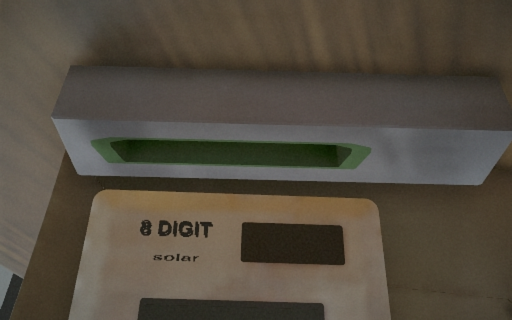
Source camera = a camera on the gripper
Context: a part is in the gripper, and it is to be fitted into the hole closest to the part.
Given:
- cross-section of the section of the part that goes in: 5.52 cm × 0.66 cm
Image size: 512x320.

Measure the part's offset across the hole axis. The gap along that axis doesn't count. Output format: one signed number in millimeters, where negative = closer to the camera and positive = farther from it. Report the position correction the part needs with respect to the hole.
10.4

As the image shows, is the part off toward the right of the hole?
Yes

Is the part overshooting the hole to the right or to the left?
right

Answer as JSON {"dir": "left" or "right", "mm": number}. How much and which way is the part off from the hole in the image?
{"dir": "right", "mm": 1.7}

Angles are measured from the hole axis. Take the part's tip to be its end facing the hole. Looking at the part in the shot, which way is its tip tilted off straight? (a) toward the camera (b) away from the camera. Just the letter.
a

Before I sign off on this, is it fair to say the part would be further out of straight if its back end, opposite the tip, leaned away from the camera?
Yes

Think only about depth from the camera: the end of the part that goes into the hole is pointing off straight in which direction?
Toward the camera
